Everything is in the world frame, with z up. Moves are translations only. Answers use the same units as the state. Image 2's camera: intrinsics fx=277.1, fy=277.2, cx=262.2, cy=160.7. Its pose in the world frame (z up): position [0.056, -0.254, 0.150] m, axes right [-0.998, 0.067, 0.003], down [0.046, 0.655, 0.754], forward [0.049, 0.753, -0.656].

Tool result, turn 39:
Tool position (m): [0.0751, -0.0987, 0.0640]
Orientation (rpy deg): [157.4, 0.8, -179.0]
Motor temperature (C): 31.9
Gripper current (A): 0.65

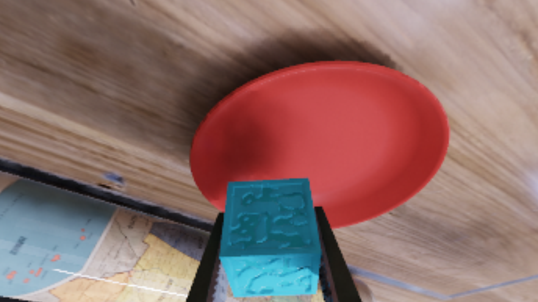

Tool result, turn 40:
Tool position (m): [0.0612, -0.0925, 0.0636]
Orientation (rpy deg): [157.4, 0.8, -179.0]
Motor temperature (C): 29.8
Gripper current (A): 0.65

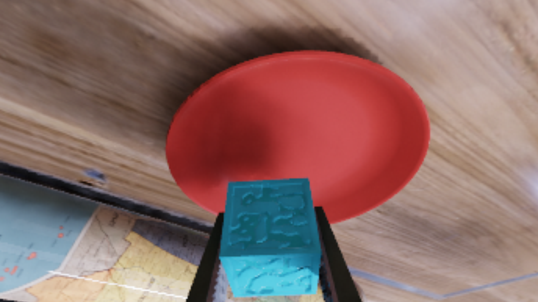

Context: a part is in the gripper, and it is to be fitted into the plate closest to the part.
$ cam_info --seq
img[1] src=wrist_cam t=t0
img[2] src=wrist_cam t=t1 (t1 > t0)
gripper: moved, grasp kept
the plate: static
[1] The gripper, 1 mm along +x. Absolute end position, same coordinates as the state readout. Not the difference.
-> [0.0622, -0.0925, 0.0636]

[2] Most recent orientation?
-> [157.4, 0.8, -179.0]

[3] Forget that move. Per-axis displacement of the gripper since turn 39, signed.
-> [-0.0139, 0.0062, -0.0004]
